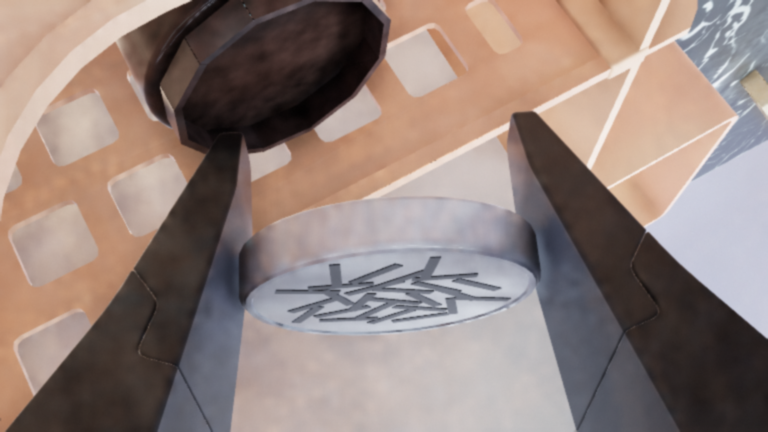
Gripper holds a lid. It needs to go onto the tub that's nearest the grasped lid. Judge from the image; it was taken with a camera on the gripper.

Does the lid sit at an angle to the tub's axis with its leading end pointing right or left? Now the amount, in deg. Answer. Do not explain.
26 degrees right
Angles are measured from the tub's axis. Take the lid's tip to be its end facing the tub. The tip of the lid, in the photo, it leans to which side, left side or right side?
right
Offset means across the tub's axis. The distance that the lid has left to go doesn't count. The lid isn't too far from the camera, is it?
Yes, it is.
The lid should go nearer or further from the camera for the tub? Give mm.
Nearer, 2.4 mm.
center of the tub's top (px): x=286, y=81
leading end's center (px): x=387, y=250
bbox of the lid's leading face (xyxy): [239, 193, 533, 293]
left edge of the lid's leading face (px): x=246, y=269
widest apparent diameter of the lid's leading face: 296 px
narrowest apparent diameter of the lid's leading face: 97 px
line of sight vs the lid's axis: 71 degrees
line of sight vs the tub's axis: 60 degrees
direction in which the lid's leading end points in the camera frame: [-0.07, -0.93, 0.36]
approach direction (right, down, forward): [-0.50, -0.80, 0.33]
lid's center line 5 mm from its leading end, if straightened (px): x=402, y=275
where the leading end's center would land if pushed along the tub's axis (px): x=287, y=89
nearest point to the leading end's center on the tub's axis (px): x=387, y=244
